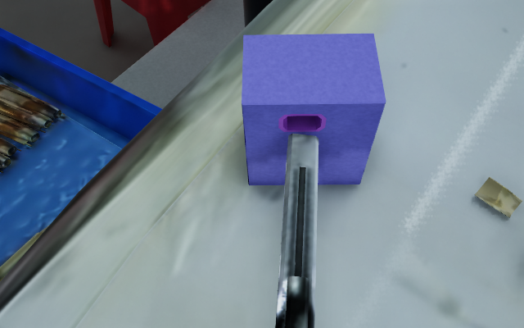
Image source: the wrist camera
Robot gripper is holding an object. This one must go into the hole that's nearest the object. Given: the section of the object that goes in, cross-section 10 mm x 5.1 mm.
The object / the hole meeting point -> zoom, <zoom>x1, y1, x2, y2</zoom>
<zoom>220, 60, 390, 230</zoom>
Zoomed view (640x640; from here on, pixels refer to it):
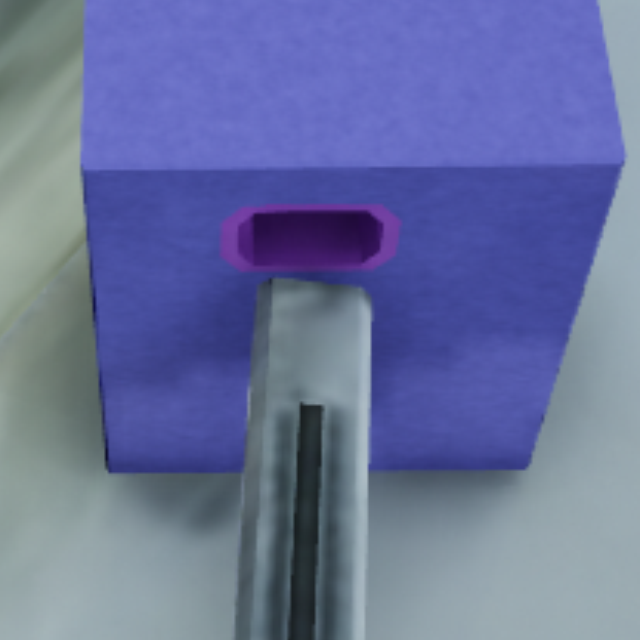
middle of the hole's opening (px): (309, 238)
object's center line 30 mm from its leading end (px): (299, 598)
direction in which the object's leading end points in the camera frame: [0.09, -0.81, 0.58]
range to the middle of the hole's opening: 16.0 cm
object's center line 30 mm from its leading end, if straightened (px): (330, 610)
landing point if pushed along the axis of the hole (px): (310, 249)
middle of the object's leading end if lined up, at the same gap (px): (312, 289)
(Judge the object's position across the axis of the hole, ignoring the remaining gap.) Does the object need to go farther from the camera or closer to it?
Closer to the camera, by 2 mm.
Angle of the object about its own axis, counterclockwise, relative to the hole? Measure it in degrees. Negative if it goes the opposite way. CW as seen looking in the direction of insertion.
-5
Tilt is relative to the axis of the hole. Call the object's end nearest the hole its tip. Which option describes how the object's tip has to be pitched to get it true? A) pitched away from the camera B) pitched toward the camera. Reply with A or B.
B
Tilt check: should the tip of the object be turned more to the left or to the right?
left
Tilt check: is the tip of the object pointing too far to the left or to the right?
right
